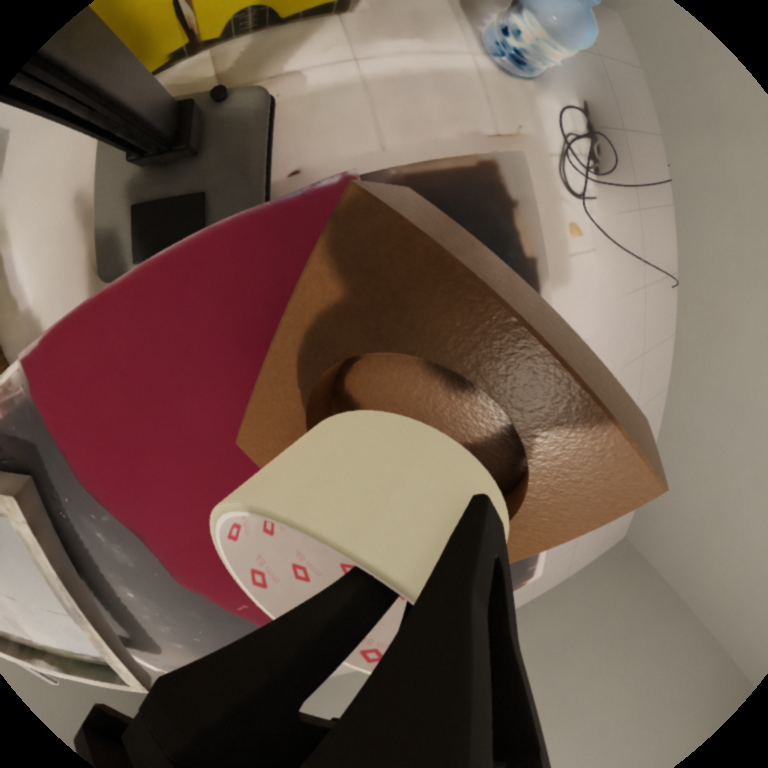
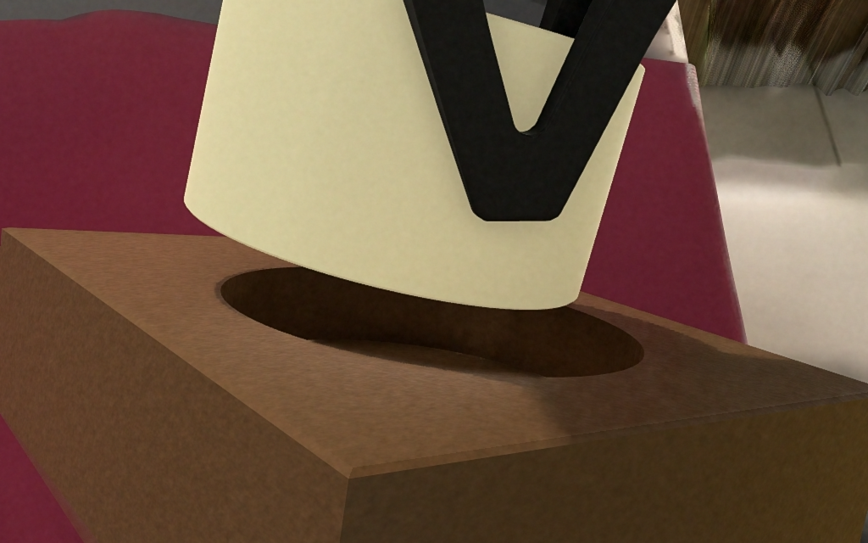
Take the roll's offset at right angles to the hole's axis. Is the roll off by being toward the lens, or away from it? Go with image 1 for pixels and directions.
Away from the lens, 12 mm.
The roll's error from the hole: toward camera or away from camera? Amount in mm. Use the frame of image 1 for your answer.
Away from camera, 12 mm.
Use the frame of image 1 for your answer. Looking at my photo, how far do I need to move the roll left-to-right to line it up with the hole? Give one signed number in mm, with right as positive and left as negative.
-5 mm
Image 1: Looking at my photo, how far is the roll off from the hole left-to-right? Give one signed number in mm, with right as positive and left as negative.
+5 mm
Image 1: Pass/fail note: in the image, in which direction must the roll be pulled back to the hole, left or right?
Left
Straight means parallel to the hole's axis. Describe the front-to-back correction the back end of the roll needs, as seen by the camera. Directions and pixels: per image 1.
Leaning away from the camera
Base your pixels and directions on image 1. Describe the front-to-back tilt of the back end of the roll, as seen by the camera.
Leaning toward the camera
